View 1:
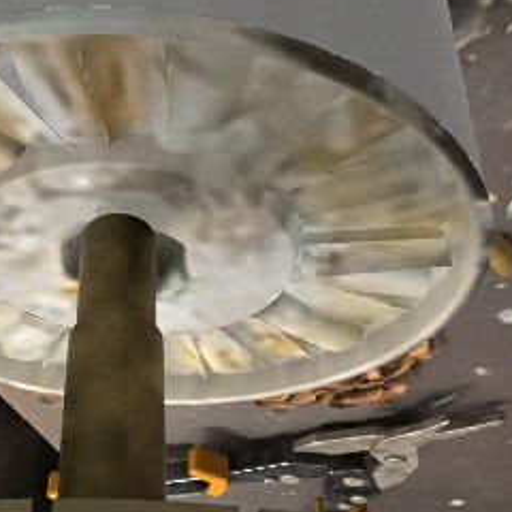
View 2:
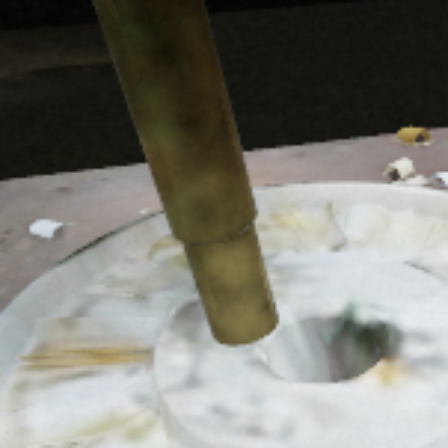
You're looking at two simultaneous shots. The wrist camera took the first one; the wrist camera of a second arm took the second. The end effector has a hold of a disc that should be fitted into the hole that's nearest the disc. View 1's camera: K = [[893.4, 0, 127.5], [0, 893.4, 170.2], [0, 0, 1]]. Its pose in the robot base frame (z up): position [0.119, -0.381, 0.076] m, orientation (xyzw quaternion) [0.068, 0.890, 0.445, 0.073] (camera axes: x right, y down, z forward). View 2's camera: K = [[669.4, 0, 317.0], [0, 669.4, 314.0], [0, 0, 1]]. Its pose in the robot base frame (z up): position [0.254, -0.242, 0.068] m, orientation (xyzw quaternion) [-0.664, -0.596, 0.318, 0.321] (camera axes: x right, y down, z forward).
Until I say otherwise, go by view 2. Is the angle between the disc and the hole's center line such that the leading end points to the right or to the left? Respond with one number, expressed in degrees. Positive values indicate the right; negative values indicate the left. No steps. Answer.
8
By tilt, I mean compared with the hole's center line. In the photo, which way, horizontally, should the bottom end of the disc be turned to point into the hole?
Left
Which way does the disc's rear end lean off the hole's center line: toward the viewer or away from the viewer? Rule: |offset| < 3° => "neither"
Away
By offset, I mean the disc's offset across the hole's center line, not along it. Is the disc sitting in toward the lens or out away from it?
out
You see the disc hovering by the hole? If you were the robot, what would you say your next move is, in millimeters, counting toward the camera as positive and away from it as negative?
+1.4 mm
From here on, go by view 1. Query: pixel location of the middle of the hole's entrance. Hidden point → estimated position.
(127, 263)
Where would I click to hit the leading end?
(118, 237)
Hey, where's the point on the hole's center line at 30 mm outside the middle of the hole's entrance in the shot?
(115, 412)
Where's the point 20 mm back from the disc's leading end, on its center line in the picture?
(116, 330)
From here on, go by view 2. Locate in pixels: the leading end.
(245, 326)
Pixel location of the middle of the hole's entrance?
(321, 337)
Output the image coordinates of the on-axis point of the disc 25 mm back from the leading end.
(210, 206)
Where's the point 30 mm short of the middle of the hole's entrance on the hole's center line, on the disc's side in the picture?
(315, 196)
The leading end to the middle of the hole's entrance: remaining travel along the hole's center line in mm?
3.2 mm
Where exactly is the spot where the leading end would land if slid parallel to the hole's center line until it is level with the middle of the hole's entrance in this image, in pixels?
(247, 339)
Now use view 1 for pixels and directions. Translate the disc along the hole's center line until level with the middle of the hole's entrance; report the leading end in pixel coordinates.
(120, 222)
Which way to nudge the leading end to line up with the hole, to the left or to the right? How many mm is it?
Right, 2.1 mm
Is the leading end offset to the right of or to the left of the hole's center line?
Left
